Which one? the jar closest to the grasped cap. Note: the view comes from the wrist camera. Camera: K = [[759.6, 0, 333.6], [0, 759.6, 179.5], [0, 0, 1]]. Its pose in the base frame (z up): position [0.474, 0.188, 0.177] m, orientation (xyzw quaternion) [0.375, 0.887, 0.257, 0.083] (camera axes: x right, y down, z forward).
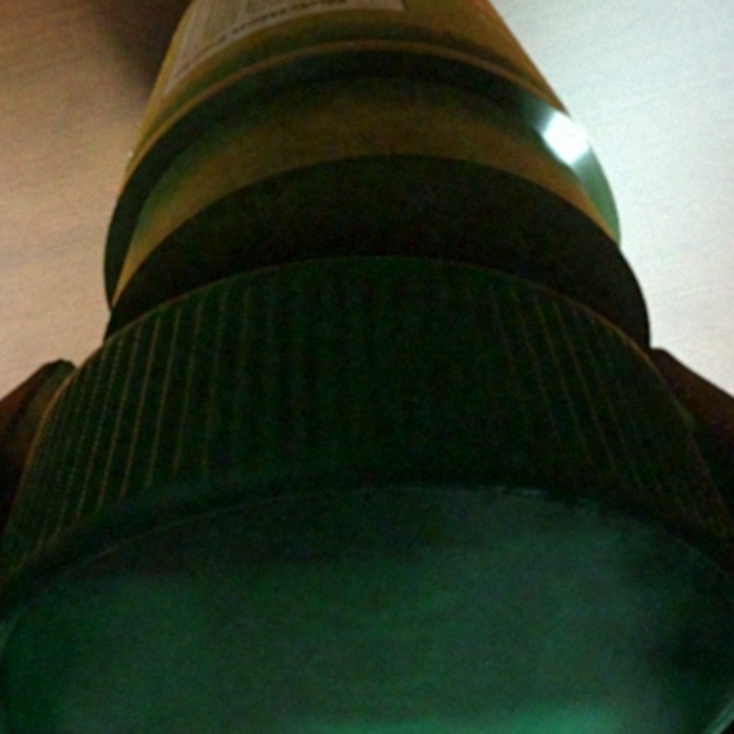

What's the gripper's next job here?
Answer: Tilt the grasped cap's back end 2° to the near side, pivoting on its leading end. Shift the grasped cap 3.4 mm right and 7.8 mm to the near side. Then slide it straight on.
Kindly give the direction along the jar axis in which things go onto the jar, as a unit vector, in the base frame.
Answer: [0.00, 0.00, -1.00]
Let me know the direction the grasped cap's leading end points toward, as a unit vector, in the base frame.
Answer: [-0.04, -0.02, -1.00]
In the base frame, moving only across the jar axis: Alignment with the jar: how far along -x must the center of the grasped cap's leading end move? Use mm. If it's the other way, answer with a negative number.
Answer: 7.6
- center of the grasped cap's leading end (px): (358, 500)
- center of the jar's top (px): (379, 394)
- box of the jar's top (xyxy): [98, 154, 655, 558]
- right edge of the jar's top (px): (656, 366)
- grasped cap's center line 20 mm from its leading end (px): (372, 714)
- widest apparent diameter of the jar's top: 558 px
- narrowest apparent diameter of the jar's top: 400 px
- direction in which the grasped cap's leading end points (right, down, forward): [-0.03, -0.55, 0.83]
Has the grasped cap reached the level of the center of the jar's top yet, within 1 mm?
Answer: no
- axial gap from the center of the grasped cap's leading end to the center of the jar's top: 7.2 mm
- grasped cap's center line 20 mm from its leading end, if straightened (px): (376, 709)
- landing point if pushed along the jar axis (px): (354, 445)
